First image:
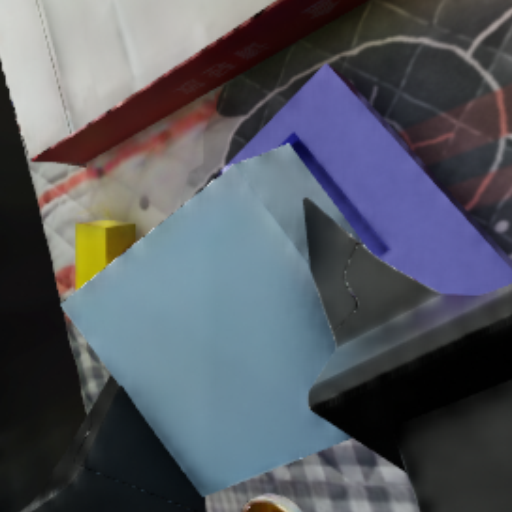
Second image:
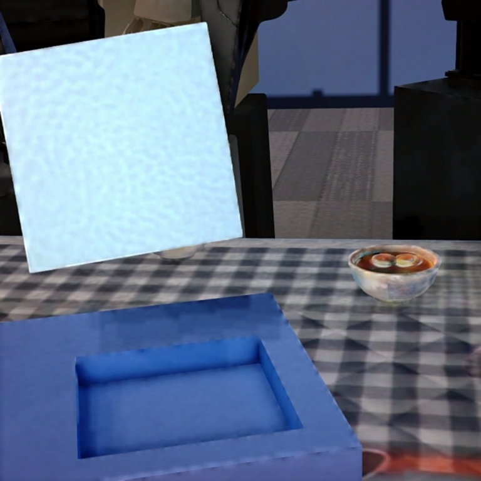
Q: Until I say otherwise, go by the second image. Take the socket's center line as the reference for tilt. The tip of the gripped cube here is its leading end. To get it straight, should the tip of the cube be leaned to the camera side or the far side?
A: Lean it 15° to the far side.
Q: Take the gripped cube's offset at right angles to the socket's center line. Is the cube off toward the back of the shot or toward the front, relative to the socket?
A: Toward the back
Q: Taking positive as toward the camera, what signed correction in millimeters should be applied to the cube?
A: +13.3 mm
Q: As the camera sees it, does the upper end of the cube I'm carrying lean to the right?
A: No
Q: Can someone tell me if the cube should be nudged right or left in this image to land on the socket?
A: It should be nudged right.
